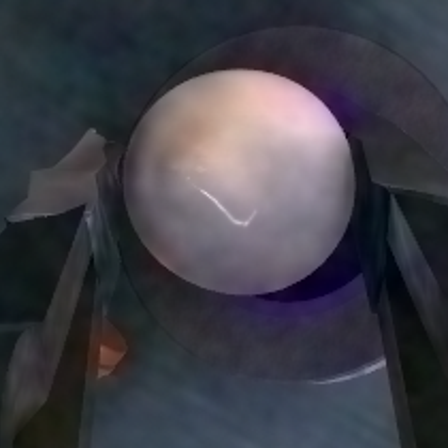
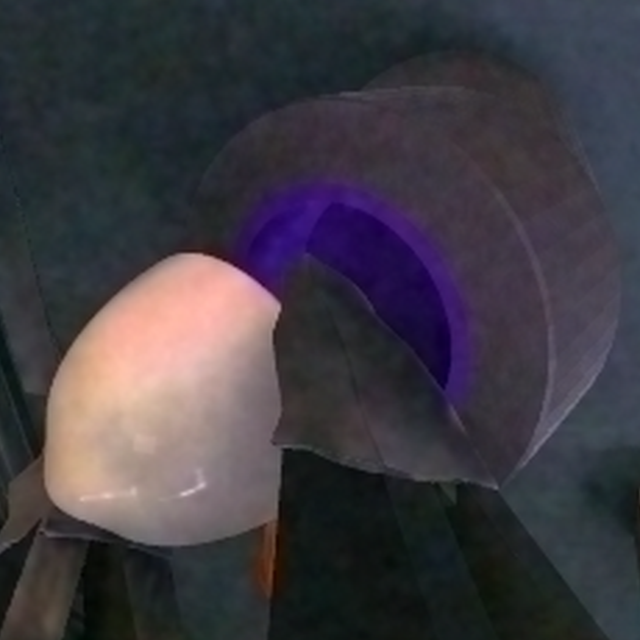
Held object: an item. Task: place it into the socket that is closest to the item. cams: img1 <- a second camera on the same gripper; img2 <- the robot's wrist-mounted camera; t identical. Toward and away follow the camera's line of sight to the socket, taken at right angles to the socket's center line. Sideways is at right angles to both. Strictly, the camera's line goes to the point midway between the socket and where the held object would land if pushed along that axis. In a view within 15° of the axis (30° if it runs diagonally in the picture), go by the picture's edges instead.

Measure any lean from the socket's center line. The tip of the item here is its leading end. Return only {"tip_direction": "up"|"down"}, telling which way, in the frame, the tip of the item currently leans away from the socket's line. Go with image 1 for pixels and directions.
{"tip_direction": "up"}

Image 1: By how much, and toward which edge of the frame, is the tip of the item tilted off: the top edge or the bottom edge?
7° toward the top edge

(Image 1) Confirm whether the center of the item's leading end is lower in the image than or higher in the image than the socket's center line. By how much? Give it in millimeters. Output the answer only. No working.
lower, 0.5 mm
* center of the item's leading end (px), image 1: (247, 182)
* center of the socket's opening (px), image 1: (288, 197)
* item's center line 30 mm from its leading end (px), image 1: (185, 168)
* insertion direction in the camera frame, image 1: [0.19, 0.18, 0.97]
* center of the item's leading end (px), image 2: (237, 377)
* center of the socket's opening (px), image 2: (335, 328)
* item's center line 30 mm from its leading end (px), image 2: (63, 487)
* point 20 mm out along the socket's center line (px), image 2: (248, 371)
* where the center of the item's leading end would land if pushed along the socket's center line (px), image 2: (316, 338)
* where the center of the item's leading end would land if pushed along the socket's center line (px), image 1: (264, 200)

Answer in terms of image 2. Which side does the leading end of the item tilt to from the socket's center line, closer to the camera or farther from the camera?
closer
